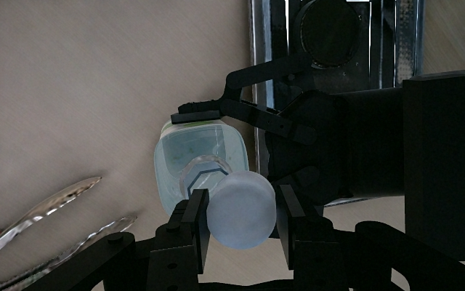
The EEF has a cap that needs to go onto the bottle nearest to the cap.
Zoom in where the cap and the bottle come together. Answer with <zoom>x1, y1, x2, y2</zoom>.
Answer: <zoom>150, 80, 330, 260</zoom>
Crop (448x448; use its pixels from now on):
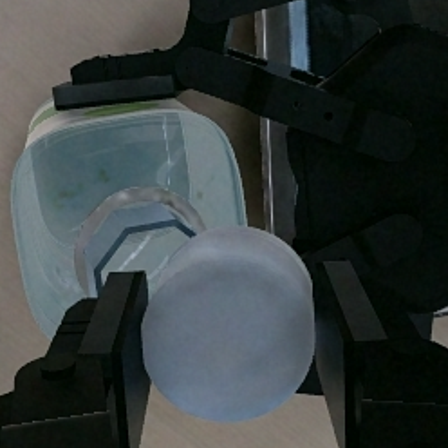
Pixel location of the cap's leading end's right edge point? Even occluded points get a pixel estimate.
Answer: (313, 302)
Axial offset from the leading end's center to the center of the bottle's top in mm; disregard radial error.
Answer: 8.6 mm
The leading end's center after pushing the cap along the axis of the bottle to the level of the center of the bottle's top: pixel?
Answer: (222, 288)
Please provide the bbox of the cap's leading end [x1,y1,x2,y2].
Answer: [154, 225, 313, 375]
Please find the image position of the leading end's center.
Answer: (234, 301)
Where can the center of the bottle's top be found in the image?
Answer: (158, 282)
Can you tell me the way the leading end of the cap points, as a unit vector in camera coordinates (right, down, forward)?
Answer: [0.01, -0.21, 0.98]
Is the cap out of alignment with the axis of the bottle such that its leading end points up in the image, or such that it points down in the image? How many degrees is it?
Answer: Up, 2°
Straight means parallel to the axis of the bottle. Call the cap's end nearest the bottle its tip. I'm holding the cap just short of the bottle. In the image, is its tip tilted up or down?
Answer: Up
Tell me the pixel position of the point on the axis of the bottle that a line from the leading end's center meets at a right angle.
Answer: (168, 295)
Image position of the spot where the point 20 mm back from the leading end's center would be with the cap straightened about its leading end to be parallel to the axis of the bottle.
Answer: (268, 337)
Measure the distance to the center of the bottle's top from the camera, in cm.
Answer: 17.0 cm
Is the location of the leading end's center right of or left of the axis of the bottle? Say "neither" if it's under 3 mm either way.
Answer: Right
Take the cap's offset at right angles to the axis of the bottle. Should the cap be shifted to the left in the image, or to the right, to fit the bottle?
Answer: It should be shifted to the left.
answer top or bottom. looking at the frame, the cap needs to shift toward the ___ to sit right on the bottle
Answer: top
